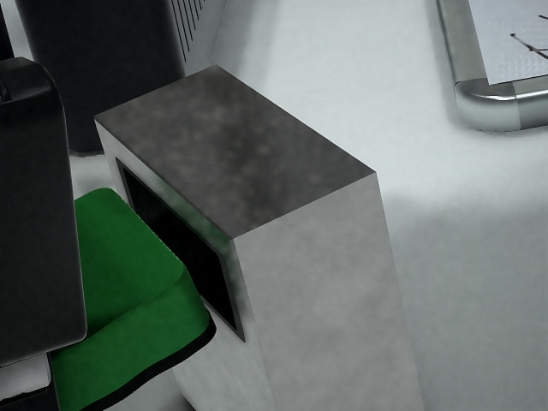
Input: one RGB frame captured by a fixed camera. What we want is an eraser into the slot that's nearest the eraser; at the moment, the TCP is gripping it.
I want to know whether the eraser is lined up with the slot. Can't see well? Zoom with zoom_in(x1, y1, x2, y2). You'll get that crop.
zoom_in(0, 70, 310, 380)
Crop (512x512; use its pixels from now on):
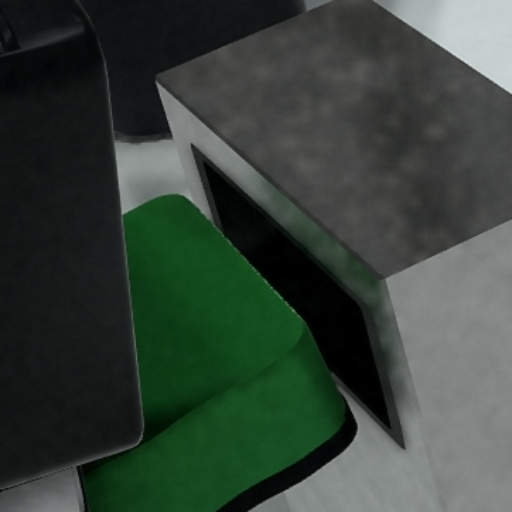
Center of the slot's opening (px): (293, 290)
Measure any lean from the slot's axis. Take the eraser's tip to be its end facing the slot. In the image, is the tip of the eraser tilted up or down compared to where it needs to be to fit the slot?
up
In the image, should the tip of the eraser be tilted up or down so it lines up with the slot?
down
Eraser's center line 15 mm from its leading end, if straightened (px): (177, 347)
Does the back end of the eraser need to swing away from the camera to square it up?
No
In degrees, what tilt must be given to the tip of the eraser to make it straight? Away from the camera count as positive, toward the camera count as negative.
+6°
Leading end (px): (271, 304)
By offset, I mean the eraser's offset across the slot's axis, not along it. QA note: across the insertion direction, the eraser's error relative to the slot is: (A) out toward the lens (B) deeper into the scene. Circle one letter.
A
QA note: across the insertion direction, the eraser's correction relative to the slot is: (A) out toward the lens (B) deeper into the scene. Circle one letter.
B
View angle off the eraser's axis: 83 degrees
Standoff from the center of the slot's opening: 5 mm
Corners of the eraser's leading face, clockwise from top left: (182, 185), (312, 322), (367, 433), (235, 287)
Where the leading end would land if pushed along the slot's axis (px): (303, 289)
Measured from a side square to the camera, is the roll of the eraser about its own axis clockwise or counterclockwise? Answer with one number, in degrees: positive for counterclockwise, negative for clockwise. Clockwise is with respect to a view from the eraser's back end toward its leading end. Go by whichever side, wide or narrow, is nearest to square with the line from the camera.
-33
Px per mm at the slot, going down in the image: 6.8
